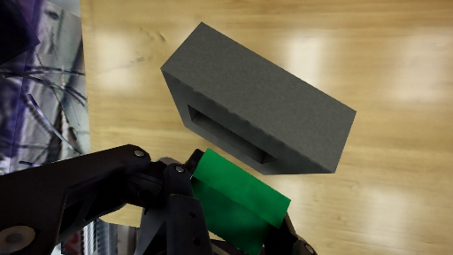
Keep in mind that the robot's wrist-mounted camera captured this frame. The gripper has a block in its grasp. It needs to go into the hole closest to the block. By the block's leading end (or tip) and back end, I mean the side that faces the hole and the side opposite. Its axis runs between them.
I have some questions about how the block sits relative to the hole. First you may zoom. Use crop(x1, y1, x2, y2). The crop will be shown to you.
crop(110, 15, 350, 255)
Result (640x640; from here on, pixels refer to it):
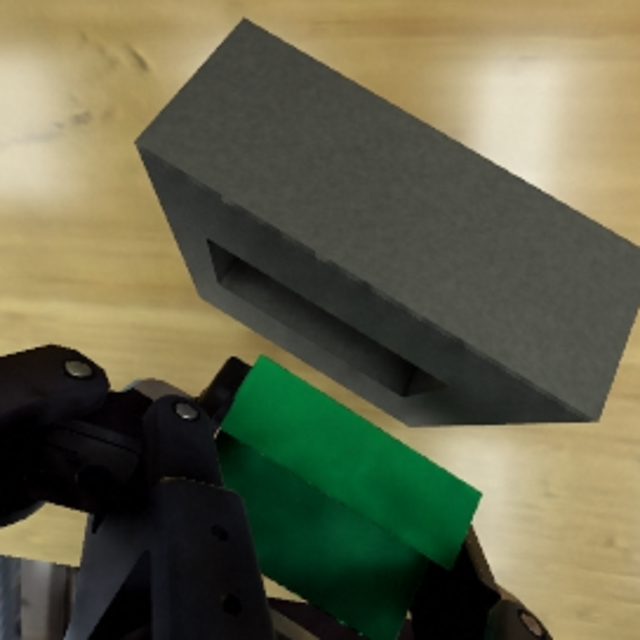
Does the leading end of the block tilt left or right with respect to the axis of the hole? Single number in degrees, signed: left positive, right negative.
0
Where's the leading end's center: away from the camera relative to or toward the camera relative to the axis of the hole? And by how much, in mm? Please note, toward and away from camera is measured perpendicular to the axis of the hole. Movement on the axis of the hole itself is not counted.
Unclear from this view: probably between 1 mm toward and 10 mm away. A closer look or another angle would help.
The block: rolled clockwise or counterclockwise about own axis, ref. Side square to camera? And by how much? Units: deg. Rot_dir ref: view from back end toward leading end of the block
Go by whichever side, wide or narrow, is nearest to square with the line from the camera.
15° clockwise
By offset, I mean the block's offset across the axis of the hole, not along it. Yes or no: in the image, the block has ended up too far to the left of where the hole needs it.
No
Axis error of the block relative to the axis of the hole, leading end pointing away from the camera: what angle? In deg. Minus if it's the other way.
0
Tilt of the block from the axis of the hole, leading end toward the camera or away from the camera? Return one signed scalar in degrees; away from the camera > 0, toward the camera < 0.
0
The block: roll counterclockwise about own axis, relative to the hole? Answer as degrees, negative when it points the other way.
-5
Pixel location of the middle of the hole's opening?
x=316, y=327
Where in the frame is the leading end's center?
x=355, y=422
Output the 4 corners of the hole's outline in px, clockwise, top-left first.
x=205, y=237, x=450, y=386, x=402, y=397, x=218, y=284
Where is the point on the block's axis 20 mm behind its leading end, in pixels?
x=318, y=493
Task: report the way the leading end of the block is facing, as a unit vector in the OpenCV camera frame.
[0.50, -0.81, 0.30]
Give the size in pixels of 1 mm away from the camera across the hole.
1.0
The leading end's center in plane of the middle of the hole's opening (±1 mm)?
No
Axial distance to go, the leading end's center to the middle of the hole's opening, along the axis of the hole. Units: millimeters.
16 mm
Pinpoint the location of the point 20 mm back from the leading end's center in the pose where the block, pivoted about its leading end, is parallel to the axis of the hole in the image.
x=318, y=492
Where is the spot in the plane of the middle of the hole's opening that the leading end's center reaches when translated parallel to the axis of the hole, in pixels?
x=382, y=371
